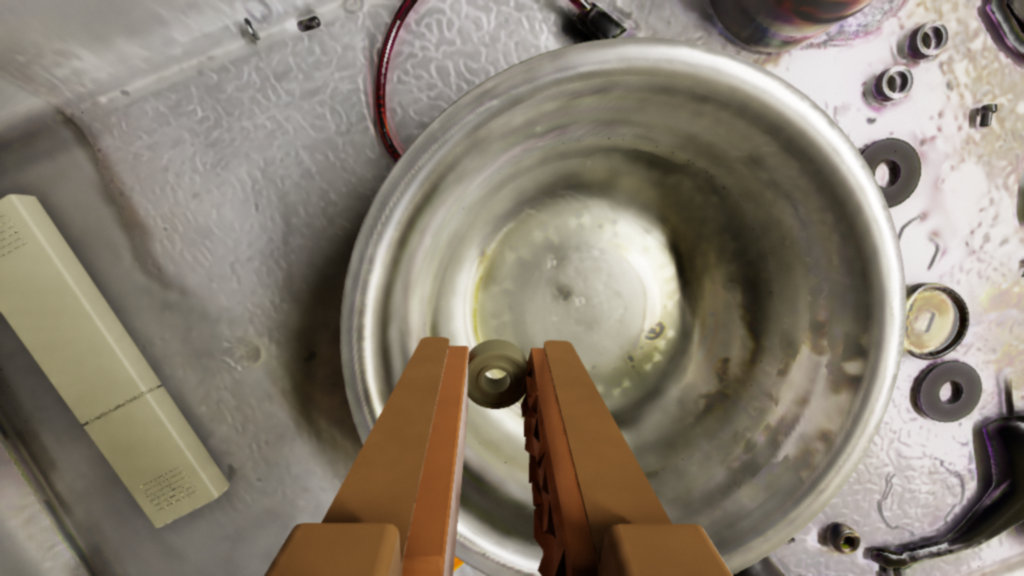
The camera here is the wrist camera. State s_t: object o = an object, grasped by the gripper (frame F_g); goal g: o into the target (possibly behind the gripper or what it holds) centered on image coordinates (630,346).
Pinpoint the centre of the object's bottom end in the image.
(495, 367)

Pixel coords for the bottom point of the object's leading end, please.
(496, 394)

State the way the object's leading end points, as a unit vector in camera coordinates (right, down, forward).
[-0.04, -0.35, 0.94]

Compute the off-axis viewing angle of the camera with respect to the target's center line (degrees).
24.0°

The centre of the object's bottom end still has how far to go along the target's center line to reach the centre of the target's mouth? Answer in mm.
34.0 mm

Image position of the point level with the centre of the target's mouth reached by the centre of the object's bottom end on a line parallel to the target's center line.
(495, 321)

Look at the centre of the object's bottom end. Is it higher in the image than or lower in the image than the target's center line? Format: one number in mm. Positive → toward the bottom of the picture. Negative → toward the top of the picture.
-6.5

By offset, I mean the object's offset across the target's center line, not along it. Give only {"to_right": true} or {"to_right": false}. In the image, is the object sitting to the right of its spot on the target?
{"to_right": false}

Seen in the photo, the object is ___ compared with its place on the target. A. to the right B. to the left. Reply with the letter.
B

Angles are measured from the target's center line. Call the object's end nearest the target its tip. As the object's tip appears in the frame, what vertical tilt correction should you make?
Tip tilted down

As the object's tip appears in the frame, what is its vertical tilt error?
Tip tilted up
